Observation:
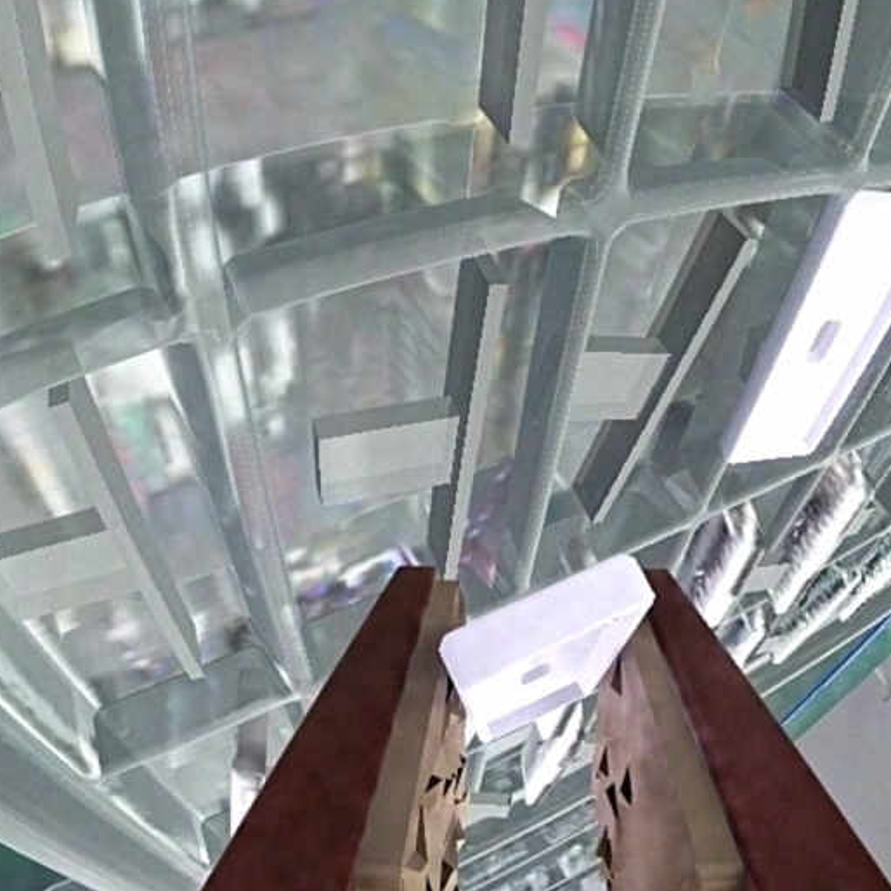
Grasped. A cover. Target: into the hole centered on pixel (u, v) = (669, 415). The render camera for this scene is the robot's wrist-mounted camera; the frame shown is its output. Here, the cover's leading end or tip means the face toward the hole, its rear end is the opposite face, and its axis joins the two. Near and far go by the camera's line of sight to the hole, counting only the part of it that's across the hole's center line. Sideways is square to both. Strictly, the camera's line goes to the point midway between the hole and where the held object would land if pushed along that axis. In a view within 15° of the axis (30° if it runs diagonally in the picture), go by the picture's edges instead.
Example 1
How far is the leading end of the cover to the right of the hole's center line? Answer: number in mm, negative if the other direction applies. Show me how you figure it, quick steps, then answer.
Leading end at (528, 654), hole at (669, 415)
Gap along the axis ≈ 10.8 mm
Pushed straight in, it lands at (461, 547)
Its miss has a component of 247.6 px to the left
Scale that way ≈ 12.21 px/mm
Offset = 247.6 / 12.21 = 20.3 mm
Answer: -20.3

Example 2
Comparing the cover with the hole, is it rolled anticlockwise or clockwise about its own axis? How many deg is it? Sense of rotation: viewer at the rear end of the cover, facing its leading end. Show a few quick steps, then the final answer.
Across its leading end, its midline runs from (455, 688) to (598, 621)
Matched to the hole, that would run from (456, 684) to (594, 625)
So it's rolled about 12° anticlockwise
Answer: anticlockwise, 12 deg

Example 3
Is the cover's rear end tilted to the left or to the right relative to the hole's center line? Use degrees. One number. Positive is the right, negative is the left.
-7

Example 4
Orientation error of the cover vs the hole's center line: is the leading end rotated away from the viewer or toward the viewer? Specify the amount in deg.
toward, 9 deg
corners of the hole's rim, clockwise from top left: (617, 229), (841, 194), (694, 516), (530, 589)
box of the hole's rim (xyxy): [530, 194, 841, 589]
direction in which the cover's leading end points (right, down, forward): [-0.43, -0.85, 0.29]
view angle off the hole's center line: 63 deg
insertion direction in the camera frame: [-0.49, -0.75, 0.44]
